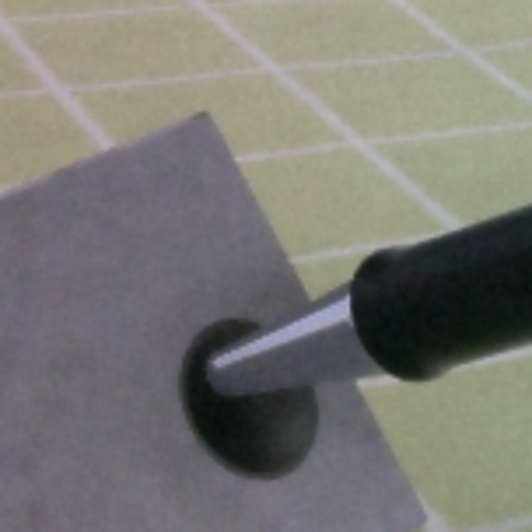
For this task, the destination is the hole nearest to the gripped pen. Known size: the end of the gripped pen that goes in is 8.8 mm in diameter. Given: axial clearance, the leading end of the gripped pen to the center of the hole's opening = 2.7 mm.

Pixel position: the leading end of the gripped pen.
(223, 374)
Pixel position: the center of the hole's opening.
(251, 399)
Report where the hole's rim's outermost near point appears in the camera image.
(193, 418)
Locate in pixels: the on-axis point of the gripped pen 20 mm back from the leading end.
(459, 298)
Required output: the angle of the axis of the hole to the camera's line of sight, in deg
44 deg
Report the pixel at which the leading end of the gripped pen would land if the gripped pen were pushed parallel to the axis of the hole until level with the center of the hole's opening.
(194, 383)
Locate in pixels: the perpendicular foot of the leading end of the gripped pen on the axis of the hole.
(280, 390)
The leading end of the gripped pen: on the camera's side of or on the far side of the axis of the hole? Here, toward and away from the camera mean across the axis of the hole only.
camera's side
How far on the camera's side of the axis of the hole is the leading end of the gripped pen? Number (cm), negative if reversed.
0.4
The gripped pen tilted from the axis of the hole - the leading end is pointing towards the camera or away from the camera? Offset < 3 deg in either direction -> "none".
none
